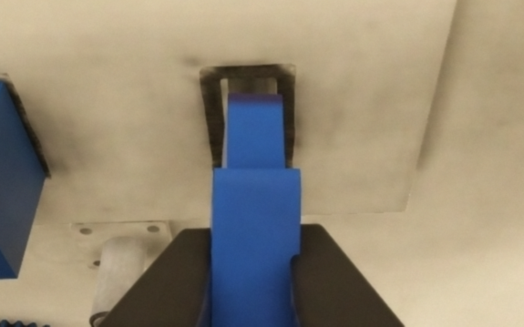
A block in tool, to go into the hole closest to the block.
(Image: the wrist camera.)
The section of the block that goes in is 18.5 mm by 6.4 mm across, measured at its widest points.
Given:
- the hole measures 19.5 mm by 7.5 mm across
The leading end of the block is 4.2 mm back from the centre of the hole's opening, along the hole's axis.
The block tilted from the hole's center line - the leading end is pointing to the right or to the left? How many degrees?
Left, 0.6°
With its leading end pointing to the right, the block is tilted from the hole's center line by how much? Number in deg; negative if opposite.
-0.6
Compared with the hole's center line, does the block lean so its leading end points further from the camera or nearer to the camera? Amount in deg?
Nearer, 12.4°
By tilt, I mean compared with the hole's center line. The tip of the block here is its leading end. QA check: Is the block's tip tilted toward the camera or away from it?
The tip is tilted 12.4° toward the camera.
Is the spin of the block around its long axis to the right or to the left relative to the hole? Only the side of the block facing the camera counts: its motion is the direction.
Right
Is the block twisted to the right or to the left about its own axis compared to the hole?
Right
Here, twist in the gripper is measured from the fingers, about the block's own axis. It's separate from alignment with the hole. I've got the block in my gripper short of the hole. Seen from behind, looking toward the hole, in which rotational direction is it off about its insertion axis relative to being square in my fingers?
Clockwise
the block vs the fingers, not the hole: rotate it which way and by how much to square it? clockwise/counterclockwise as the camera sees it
counterclockwise, 6.1°
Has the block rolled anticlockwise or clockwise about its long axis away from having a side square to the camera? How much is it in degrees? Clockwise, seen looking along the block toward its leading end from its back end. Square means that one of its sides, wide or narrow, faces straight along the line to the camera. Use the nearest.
Clockwise, 4.3°
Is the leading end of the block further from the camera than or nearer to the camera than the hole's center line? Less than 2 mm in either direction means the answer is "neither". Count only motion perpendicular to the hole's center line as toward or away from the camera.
Nearer
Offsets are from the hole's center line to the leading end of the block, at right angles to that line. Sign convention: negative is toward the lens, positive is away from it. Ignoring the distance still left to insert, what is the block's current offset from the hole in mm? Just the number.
-4.7
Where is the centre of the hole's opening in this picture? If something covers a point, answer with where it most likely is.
x=250, y=125
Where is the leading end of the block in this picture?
x=249, y=128
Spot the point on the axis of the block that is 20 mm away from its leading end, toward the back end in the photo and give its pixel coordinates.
x=250, y=290
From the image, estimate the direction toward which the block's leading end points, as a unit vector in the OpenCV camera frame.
[-0.05, -0.83, 0.56]
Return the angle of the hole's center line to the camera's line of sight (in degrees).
51.4°
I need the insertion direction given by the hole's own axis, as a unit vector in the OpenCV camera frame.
[-0.05, -0.69, 0.72]
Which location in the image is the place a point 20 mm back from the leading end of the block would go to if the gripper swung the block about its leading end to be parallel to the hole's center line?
x=248, y=276
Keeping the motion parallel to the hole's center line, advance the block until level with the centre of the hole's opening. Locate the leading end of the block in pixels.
x=249, y=103
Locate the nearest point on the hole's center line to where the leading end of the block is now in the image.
x=250, y=150
